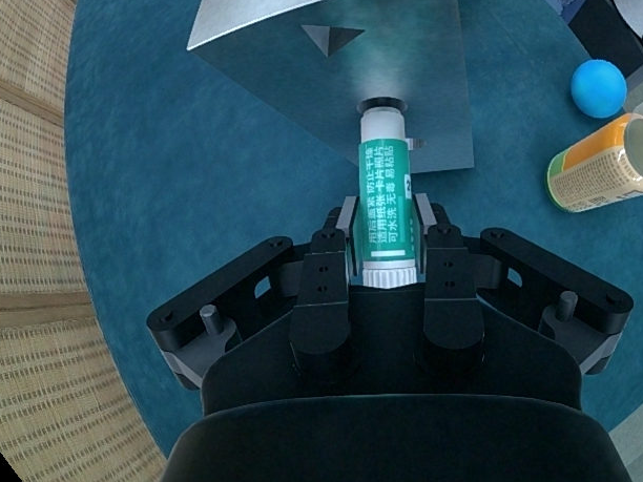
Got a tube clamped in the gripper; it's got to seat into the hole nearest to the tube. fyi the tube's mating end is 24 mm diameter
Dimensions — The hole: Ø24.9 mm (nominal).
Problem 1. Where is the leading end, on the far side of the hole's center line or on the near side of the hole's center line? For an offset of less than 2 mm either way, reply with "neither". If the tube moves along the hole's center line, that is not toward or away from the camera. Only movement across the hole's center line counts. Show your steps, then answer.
Leading end at (382, 114), hole at (381, 108)
Gap along the axis ≈ 1.5 mm
Pushed straight in, it lands at (382, 111)
Its miss has a component of 3.3 px to the far side
Scale that way ≈ 0.83 px/mm
Offset = 3.3 / 0.83 = 4.0 mm
=> far side
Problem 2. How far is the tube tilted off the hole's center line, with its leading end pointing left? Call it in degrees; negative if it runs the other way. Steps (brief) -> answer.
Leading end at (382, 114)
50 mm back along its center line: (386, 213)
If it were straight, that would be at (385, 213)
The difference has a component of 0.8 px right
At about 2.15 px/mm, that's 0.8 / 2.15 = 0.4 mm
Its back end leans asin(0.4 / 50) = 0° that way
=> 0
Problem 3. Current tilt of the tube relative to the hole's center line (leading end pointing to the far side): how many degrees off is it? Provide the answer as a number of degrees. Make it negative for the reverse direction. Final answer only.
-1
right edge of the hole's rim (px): (407, 107)
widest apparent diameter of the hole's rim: 50 px
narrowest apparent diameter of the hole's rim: 21 px
